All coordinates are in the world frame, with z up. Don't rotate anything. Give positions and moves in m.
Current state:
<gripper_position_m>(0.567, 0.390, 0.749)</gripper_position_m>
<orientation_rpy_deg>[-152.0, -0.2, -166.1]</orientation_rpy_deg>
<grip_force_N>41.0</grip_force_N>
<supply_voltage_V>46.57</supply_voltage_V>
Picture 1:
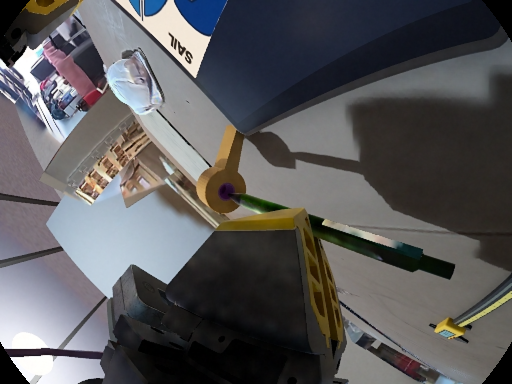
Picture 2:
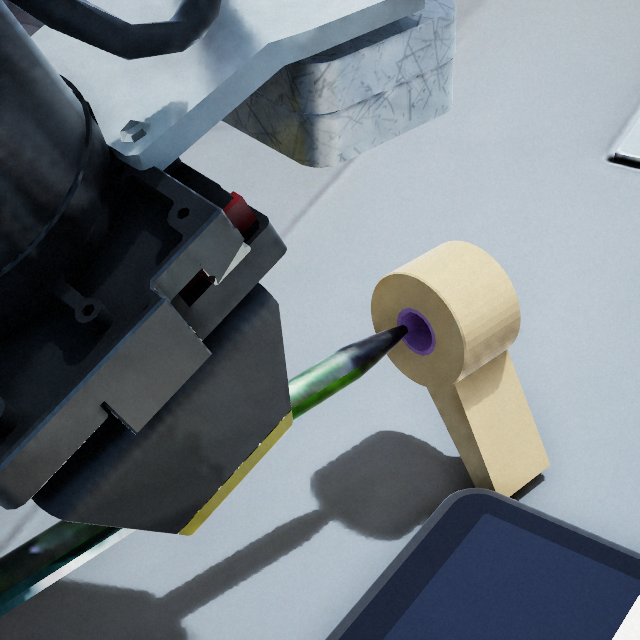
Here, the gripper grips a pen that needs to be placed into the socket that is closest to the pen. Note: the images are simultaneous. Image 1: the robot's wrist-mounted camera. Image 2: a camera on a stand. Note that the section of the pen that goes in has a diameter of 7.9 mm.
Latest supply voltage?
46.57 V
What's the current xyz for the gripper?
(0.567, 0.390, 0.749)
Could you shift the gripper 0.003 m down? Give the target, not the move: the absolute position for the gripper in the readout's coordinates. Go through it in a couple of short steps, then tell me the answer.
Now at (0.567, 0.390, 0.749)
Move by (0.000, 0.000, -0.003)
x: 0.567 + 0.000 = 0.567
y: 0.390 + 0.000 = 0.390
z: 0.749 - 0.003 = 0.746
Answer: (0.567, 0.390, 0.746)
